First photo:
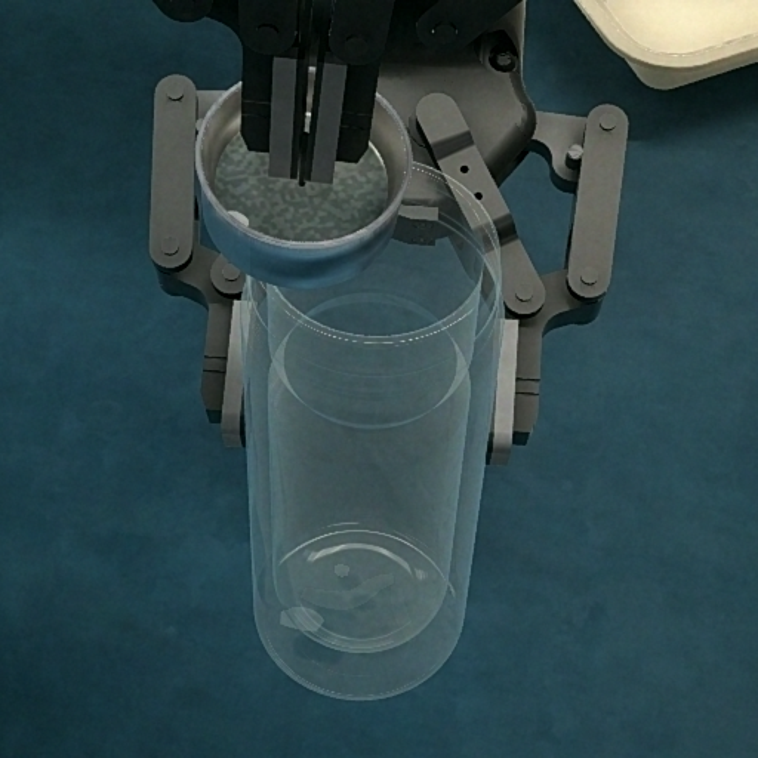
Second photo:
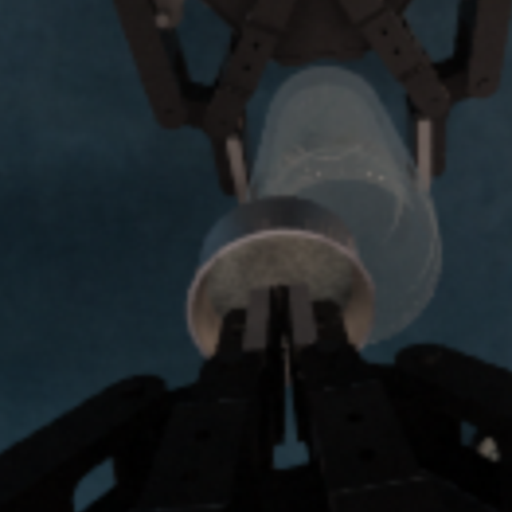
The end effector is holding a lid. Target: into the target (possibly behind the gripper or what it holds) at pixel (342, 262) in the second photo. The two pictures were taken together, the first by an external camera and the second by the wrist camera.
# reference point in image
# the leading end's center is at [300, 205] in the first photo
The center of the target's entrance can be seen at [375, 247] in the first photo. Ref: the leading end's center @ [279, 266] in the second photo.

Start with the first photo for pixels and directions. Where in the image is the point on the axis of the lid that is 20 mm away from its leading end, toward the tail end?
[303, 158]
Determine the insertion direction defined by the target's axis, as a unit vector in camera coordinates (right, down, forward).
[-0.03, 0.60, 0.80]
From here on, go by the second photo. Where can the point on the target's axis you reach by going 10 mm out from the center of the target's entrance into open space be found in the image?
[344, 276]
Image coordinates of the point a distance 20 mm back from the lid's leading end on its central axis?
[282, 309]
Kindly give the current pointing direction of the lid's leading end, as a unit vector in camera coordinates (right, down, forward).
[-0.06, -0.39, 0.92]
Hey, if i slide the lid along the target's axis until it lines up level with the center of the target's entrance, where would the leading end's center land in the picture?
[280, 254]
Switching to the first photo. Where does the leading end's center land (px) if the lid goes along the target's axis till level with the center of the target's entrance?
[300, 228]
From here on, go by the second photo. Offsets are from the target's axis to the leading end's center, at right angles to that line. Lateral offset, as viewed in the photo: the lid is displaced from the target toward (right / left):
Left
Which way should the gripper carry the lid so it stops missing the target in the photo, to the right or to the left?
It should carry it to the right.
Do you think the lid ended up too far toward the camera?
Yes
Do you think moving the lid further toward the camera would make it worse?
Yes
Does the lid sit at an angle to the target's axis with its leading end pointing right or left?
Left
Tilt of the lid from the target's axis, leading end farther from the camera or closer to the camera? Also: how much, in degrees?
9° closer
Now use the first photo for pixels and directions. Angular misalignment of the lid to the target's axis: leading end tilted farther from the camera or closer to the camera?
Farther
